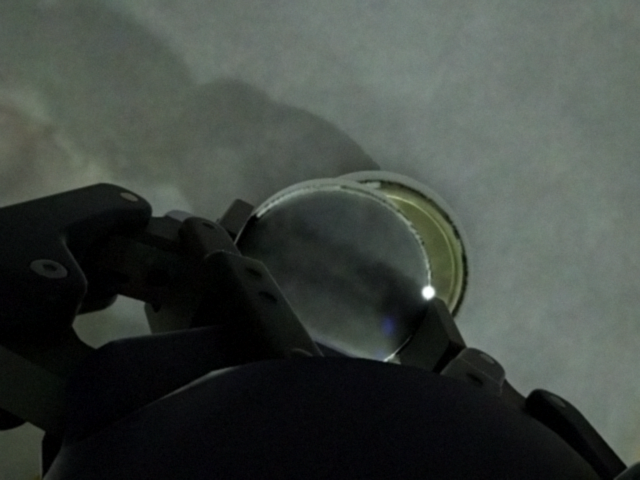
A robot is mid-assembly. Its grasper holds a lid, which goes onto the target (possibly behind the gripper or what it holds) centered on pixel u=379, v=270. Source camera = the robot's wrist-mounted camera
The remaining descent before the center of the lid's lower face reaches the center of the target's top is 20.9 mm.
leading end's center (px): [329, 274]
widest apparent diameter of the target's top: 169 px
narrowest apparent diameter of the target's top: 167 px
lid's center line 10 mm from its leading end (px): [329, 284]
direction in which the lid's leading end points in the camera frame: [0.01, -0.26, 0.97]
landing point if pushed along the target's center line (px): [328, 272]
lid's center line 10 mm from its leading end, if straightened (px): [329, 275]

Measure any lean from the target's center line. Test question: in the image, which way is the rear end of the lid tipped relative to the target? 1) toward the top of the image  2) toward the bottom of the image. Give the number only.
2

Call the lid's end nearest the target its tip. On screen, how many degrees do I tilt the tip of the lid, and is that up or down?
17°, down

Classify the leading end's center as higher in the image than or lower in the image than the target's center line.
lower
